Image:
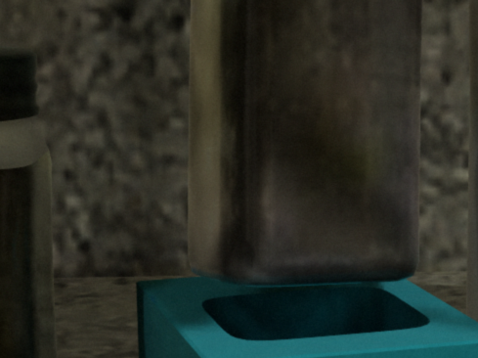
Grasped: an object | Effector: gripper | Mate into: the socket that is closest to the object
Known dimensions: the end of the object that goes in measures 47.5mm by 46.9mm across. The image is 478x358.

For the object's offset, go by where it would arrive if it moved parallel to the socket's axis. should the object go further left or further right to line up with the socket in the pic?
further right

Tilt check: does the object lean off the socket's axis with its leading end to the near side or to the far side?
near side

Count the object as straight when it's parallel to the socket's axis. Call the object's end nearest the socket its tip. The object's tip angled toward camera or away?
toward

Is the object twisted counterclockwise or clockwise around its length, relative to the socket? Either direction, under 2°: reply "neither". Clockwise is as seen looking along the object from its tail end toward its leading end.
counterclockwise

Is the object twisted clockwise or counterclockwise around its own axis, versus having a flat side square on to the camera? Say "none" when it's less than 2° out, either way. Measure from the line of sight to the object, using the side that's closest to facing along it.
counterclockwise
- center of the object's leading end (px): (301, 278)
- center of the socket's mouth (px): (312, 311)
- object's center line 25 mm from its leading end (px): (300, 173)
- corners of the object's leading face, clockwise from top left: (180, 275), (348, 268), (429, 280), (246, 289)
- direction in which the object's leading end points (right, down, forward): [0.01, 1.00, 0.05]

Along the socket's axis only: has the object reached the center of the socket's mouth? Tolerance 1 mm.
no
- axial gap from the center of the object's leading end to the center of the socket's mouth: 0.008 m
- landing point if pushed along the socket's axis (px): (301, 311)
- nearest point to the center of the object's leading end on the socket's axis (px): (312, 278)
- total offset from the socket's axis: 0.003 m
